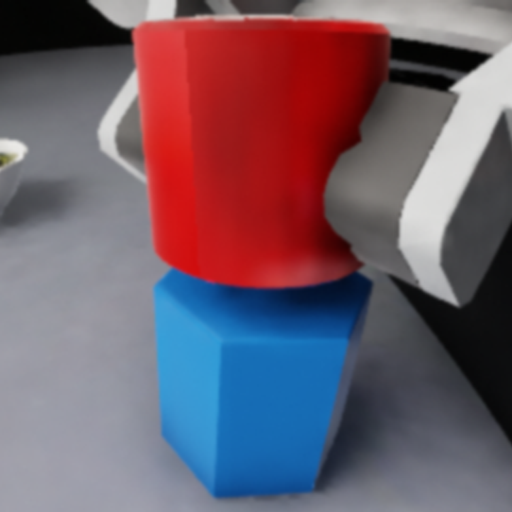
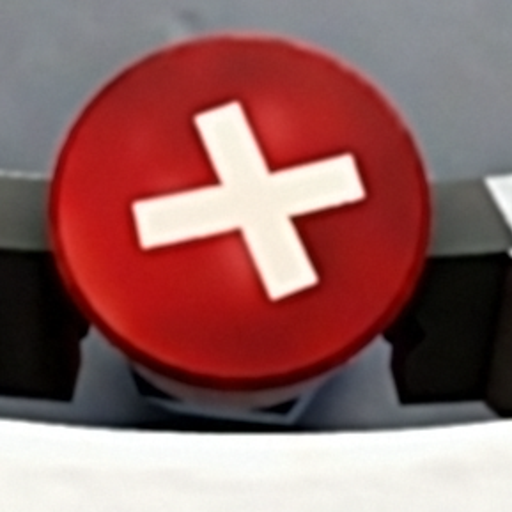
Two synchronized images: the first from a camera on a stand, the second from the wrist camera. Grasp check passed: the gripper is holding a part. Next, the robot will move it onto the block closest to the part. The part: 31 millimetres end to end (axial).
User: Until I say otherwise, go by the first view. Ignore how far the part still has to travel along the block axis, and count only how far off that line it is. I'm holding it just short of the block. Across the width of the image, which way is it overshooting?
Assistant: To the left.

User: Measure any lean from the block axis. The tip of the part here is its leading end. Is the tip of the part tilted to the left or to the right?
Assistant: The tip is tilted to the right.

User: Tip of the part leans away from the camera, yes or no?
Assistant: No

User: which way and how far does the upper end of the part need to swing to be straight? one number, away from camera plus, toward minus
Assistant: -3°

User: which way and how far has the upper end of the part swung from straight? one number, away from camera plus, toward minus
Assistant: +3°
